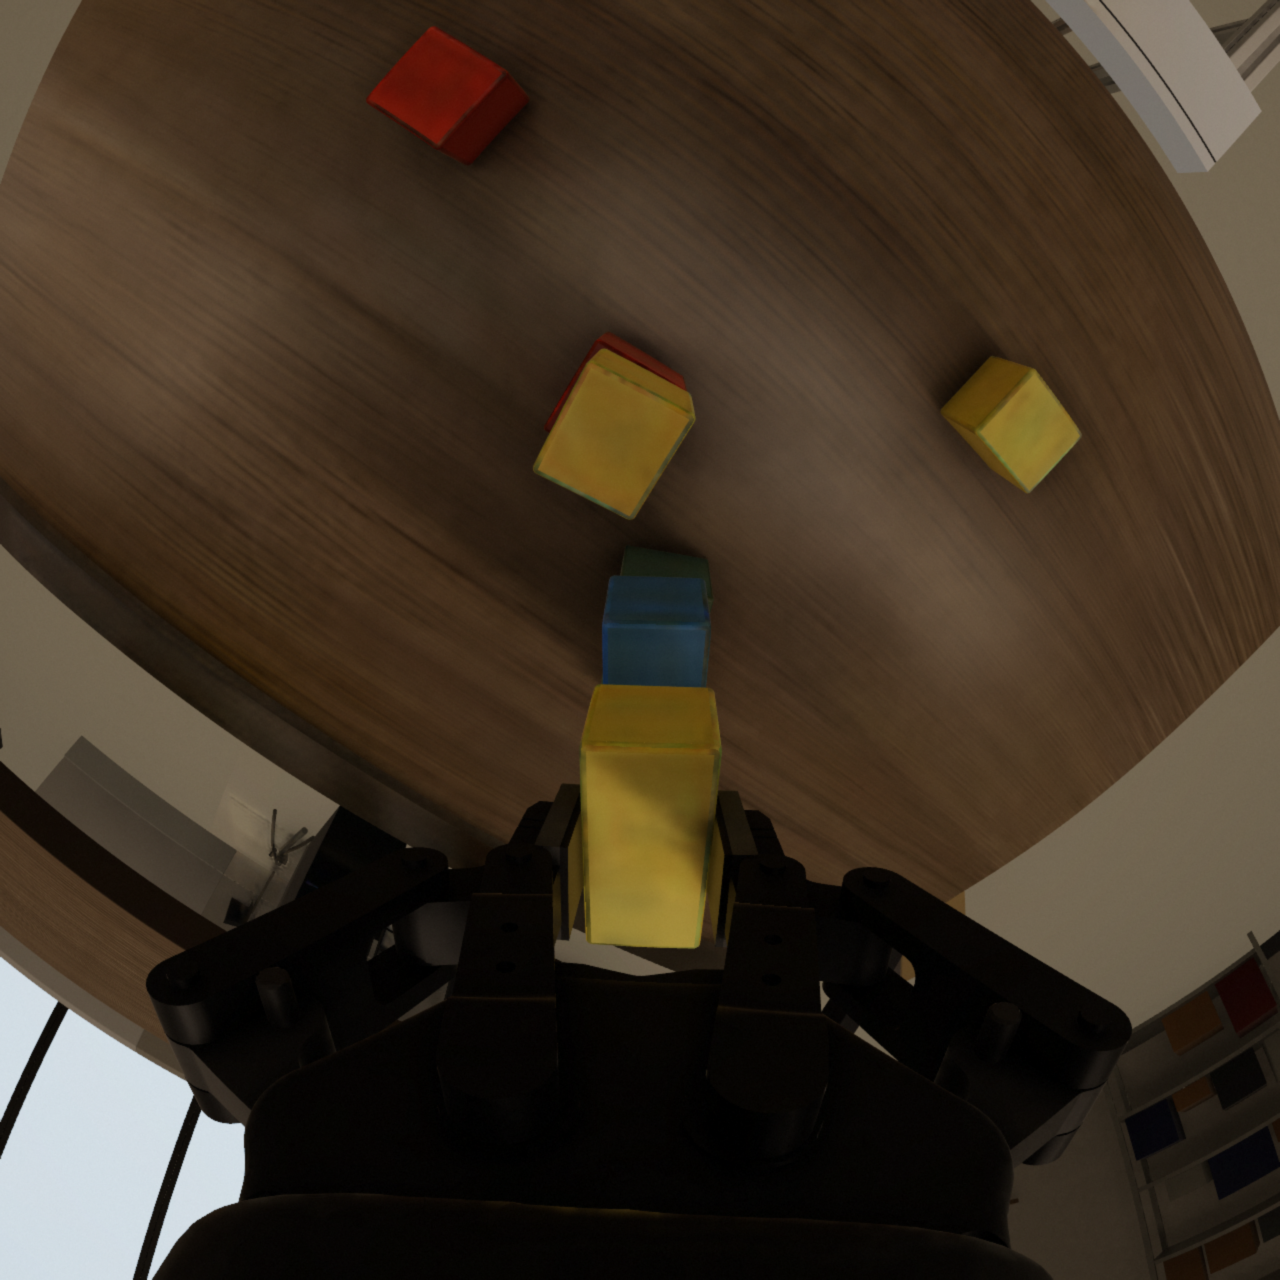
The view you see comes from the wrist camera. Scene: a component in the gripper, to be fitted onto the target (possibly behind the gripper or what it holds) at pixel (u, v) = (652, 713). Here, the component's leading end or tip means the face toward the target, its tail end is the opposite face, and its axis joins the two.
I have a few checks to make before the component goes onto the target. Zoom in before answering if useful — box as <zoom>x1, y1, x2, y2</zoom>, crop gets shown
<zoom>510, 550, 930, 970</zoom>
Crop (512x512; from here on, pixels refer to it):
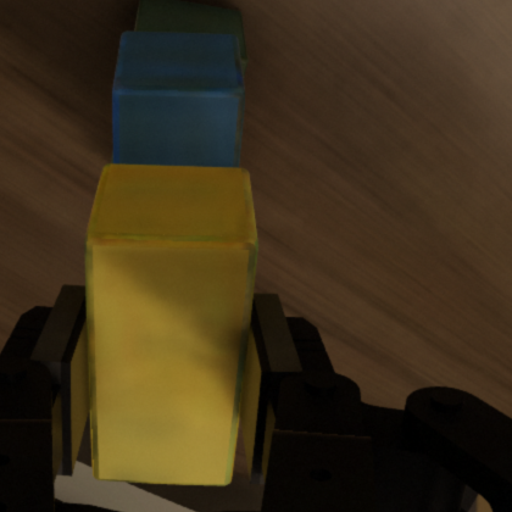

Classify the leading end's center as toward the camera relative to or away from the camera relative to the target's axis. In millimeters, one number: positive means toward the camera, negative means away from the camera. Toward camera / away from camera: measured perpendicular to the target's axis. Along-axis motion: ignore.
-4.5

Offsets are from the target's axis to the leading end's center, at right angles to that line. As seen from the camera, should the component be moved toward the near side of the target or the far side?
near

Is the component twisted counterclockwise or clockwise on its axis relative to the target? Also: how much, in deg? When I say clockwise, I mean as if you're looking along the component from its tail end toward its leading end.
Clockwise, 1°

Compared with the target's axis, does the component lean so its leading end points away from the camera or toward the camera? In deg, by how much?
Away, 11°

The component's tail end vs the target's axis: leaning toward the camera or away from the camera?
Toward

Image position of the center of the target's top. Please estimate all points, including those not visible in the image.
(174, 199)

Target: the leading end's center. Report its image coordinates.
(170, 292)

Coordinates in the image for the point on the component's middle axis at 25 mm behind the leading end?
(167, 366)

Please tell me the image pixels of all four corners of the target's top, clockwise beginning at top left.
(108, 89), (244, 92), (228, 289), (115, 285)

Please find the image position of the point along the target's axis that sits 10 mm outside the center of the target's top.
(172, 226)

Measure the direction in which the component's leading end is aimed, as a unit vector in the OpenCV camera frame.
[0.04, -0.36, 0.93]

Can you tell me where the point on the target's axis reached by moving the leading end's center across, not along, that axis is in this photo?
(170, 277)

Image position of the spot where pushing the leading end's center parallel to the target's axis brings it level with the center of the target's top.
(174, 213)

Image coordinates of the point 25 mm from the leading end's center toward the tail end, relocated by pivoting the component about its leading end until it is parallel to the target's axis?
(166, 383)

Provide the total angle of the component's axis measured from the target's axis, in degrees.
11°
